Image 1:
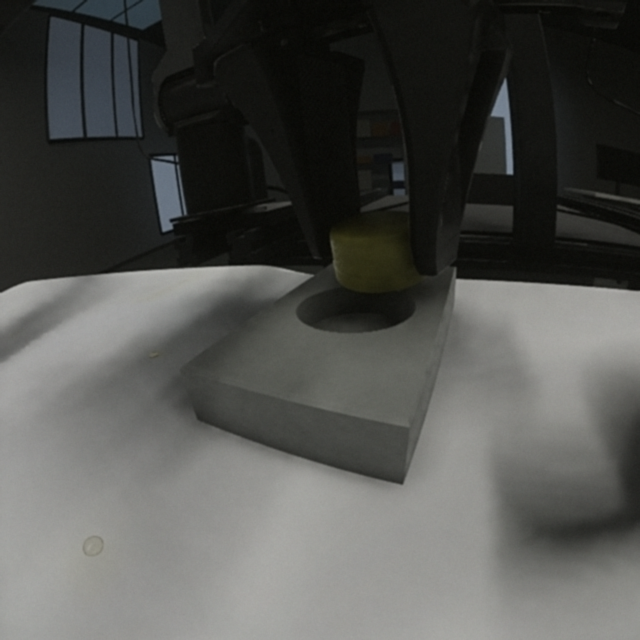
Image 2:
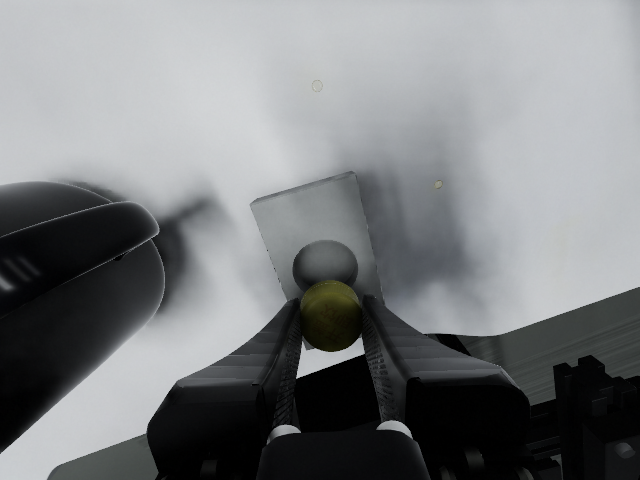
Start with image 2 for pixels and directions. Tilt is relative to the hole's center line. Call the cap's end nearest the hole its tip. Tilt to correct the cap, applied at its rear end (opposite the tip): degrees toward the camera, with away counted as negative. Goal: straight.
-10°
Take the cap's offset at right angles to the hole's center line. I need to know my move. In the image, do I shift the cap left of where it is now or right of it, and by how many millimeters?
Left of it, 0.7 mm
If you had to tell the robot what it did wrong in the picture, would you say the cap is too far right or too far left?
I'd say it's too far right.
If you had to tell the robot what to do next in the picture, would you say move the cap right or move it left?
I'd say move it left.
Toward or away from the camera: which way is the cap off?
Away from the camera
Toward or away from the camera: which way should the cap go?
Toward the camera
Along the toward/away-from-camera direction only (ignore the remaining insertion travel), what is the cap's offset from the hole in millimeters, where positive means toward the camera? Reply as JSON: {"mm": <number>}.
{"mm": -19.5}
